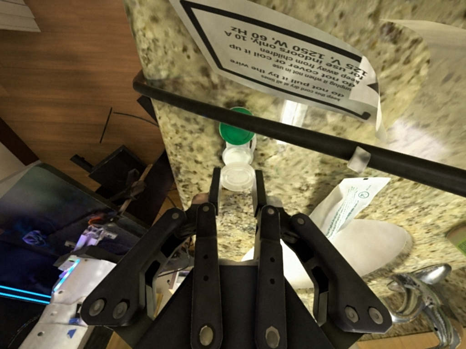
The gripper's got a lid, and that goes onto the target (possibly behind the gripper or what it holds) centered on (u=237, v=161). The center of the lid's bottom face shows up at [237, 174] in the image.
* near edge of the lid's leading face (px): [238, 161]
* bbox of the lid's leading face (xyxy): [220, 161, 254, 185]
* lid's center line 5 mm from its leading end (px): [237, 178]
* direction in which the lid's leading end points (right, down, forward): [0.04, -0.72, 0.70]
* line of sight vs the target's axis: 34°
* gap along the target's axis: 19.3 mm
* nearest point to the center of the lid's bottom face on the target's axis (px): [237, 172]
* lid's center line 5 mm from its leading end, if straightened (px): [237, 177]
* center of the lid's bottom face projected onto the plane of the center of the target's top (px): [237, 162]
